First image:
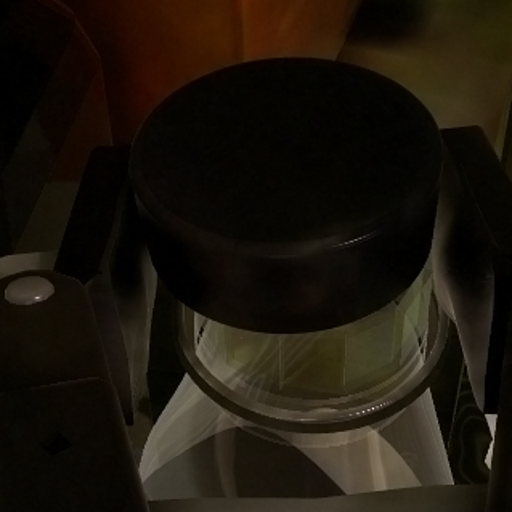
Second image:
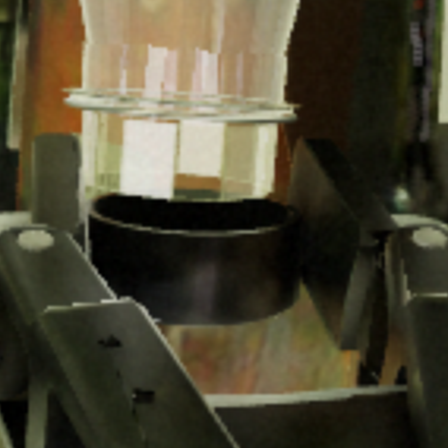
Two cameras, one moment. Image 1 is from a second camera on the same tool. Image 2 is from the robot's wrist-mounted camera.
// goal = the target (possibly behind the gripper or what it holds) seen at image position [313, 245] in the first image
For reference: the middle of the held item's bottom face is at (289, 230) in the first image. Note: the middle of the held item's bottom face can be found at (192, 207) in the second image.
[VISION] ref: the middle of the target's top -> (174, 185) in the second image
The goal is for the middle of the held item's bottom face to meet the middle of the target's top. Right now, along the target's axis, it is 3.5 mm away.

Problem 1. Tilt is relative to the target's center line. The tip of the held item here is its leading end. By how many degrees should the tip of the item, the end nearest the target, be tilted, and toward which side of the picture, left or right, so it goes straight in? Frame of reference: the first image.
4° to the left
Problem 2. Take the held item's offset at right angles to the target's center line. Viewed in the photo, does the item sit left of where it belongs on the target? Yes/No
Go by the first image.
Yes
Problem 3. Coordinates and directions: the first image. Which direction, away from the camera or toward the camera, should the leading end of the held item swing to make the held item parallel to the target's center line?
away
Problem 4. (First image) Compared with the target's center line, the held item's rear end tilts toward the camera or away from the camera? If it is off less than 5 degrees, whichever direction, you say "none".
none
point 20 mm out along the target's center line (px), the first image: (317, 134)
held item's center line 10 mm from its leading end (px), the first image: (285, 173)
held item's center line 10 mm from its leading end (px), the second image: (189, 262)
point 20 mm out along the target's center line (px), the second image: (163, 298)
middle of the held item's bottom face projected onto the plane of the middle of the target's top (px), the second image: (194, 186)
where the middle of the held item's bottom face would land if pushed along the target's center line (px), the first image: (289, 248)
